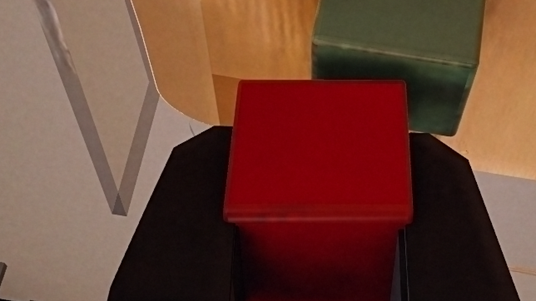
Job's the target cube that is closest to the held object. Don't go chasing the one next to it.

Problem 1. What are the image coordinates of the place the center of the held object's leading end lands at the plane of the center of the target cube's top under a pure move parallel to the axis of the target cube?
[332, 83]

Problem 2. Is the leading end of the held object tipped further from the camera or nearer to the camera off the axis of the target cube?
further

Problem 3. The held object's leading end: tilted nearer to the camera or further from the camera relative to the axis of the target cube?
further

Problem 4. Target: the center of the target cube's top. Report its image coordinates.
[387, 93]

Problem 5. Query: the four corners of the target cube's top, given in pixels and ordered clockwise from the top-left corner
[308, 39], [480, 66], [456, 140], [309, 117]

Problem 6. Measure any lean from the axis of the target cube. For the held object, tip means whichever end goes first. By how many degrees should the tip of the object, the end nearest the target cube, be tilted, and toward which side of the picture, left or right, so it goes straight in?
7.7° to the right

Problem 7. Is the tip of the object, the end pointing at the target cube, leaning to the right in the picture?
No

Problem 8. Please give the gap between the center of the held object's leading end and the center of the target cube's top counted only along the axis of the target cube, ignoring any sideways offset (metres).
0.0103

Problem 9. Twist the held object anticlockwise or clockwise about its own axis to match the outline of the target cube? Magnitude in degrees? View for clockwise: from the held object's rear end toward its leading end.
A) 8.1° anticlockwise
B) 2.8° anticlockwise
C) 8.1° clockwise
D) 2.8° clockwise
D

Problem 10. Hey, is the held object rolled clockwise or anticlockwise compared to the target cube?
anticlockwise

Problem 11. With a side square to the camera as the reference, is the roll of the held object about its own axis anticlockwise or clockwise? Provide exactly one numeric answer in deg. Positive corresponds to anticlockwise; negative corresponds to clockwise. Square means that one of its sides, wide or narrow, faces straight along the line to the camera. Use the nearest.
+1.6

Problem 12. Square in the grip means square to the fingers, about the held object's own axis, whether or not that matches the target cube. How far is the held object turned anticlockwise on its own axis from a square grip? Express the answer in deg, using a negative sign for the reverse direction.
+1.4

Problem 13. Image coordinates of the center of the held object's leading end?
[323, 133]

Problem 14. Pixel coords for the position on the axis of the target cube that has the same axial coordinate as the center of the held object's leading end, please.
[379, 143]

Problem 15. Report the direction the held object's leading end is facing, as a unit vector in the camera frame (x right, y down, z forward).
[-0.01, -0.72, 0.69]

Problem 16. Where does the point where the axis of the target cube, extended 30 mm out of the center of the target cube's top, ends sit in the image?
[363, 247]
